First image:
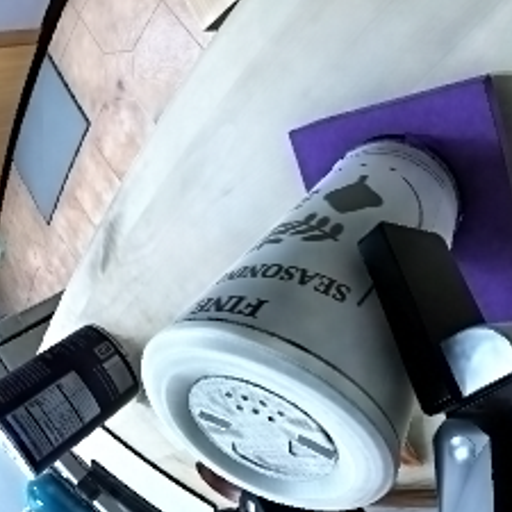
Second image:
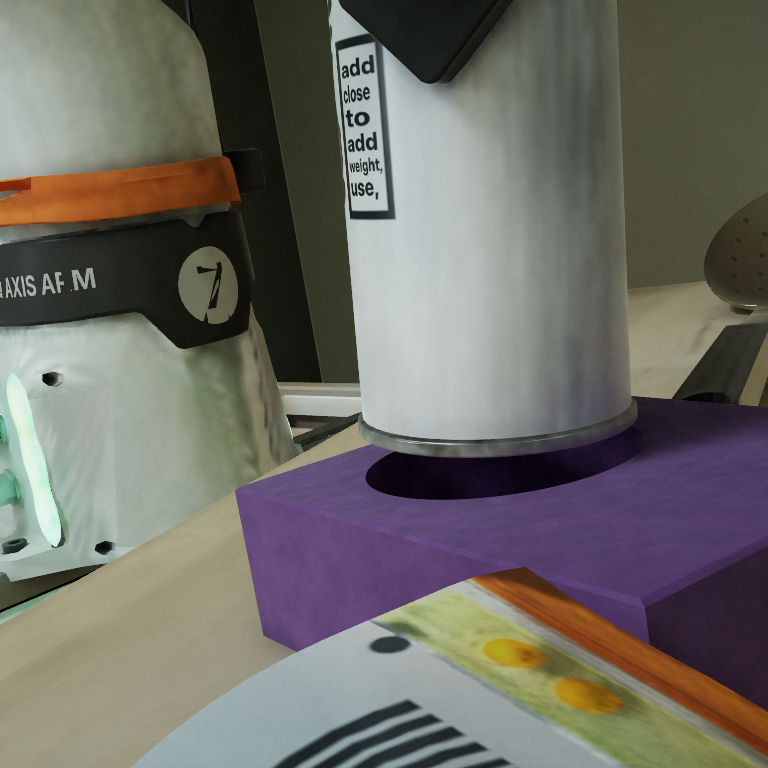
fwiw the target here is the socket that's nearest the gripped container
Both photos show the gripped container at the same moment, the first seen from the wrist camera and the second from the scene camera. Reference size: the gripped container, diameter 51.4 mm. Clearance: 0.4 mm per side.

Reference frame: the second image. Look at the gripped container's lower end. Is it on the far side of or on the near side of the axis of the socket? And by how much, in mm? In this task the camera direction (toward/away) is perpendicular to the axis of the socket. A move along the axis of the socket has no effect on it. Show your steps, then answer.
The second image: leading end at (496, 420), socket at (503, 454)
The first image: leading end at (391, 203), socket at (396, 200)
Let g be the gap along the axis, d the offset away from the second image's camera, and s the offset to the right in the second image
s ≈ -0.4 mm
In the second image it looks 6.4 mm out along the axis: 0.97 g + 0.25 d = 6.4
In the first image it looks 2.2 mm out along the axis: 0.43 g - 0.88 d - 0.21 s = 2.2
Solving: g = 6.4 mm, d = 0.7 mm
=> 0.7 mm to the far side
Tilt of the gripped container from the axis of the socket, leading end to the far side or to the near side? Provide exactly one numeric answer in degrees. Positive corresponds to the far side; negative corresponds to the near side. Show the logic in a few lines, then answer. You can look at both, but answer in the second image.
If it were straight, the gripped container would be seen about 77° from end-on
It's seen about 76° from end-on
Its tail end leans 77 - 76 = 1° to the near side, so its leading end points to the far side
=> 1
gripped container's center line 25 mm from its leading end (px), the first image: (375, 233)
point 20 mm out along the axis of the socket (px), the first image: (380, 219)
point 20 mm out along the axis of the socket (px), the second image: (487, 349)
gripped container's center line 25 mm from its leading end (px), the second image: (488, 287)
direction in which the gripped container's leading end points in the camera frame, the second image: [0.08, 0.98, 0.20]
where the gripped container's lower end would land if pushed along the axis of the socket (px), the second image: (501, 453)
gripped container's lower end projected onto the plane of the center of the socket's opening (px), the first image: (396, 198)
